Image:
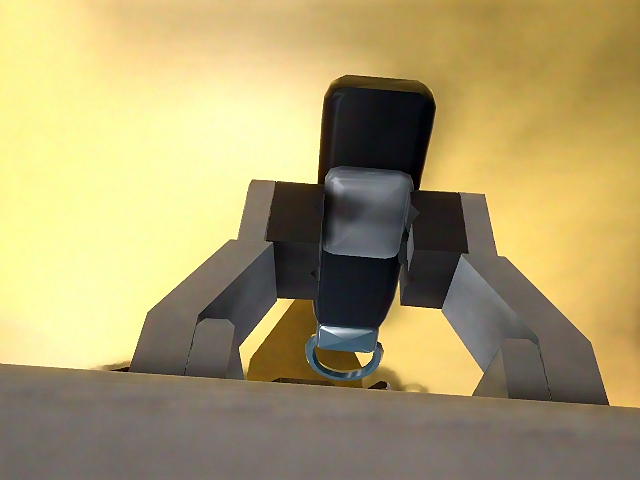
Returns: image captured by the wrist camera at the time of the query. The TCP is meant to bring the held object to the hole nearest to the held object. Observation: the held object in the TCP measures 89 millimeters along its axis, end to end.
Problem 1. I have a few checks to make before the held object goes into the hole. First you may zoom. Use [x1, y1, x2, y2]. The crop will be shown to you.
[150, 120, 510, 480]
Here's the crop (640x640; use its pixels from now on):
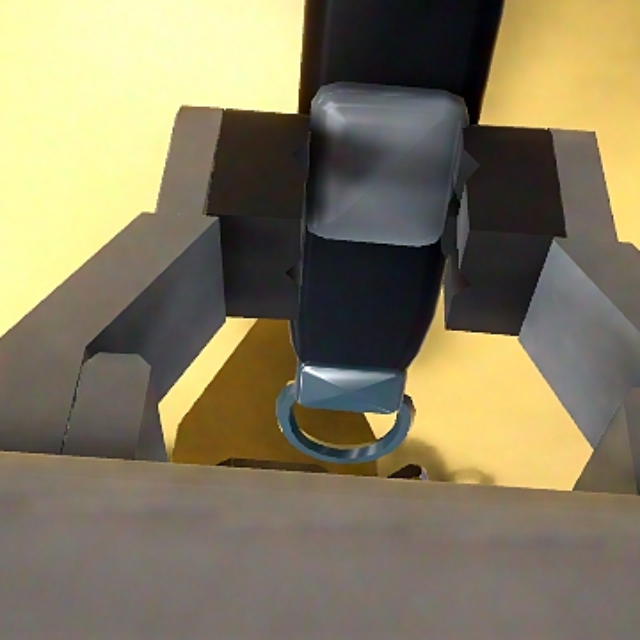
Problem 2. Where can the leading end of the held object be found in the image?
(338, 459)
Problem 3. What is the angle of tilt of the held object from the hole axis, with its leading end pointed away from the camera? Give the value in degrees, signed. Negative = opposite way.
-1
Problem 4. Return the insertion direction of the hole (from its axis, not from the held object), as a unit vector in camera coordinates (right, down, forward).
[-0.05, 0.73, 0.68]
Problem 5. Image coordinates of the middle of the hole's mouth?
(272, 481)
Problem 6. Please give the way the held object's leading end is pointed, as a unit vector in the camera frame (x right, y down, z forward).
[-0.05, 0.74, 0.67]
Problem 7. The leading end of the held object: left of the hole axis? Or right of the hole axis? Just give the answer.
Right
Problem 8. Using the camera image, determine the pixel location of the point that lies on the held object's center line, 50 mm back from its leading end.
(370, 231)
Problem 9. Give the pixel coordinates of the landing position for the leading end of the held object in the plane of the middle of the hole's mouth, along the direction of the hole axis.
(332, 502)
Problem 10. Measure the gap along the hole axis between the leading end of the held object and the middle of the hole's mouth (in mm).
13.0 mm
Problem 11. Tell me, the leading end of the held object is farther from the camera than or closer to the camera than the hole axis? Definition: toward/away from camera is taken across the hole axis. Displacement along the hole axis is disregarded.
Closer
